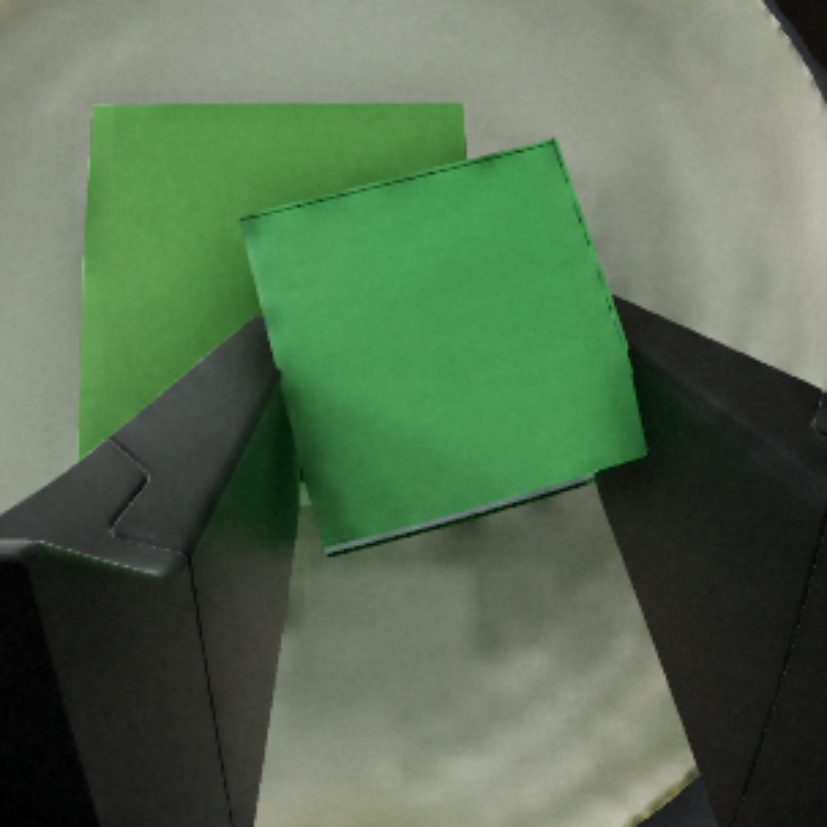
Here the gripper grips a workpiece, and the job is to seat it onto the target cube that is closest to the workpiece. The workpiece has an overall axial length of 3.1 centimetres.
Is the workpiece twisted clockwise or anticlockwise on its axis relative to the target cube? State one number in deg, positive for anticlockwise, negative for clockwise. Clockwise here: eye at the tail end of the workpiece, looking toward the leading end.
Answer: 13.3
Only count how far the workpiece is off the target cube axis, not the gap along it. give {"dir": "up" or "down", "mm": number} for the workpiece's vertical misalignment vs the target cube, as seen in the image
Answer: {"dir": "down", "mm": 15}
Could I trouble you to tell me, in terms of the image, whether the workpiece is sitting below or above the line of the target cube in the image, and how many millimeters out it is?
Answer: Below, 15 mm
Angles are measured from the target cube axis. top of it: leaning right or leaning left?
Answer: left
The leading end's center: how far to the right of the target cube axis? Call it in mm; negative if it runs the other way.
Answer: 17
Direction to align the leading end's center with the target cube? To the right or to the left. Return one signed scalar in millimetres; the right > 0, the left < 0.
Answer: -17
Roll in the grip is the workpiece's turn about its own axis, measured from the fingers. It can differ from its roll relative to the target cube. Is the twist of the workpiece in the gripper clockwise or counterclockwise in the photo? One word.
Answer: counterclockwise
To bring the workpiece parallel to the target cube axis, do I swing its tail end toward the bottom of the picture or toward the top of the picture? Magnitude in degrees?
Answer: Down, 0.8 deg
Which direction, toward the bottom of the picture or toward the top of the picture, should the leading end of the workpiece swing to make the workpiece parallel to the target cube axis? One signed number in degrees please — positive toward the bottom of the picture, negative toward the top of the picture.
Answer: -0.8
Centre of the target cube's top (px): [278, 282]
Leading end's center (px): [424, 395]
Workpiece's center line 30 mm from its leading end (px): [448, 334]
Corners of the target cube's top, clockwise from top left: [92, 102], [464, 100], [488, 477], [73, 480]
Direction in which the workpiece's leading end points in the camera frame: [0.03, 0.38, 0.92]
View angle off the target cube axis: 15.6 deg
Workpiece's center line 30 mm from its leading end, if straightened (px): [465, 338]
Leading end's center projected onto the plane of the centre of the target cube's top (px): [419, 402]
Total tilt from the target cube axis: 2.9 deg
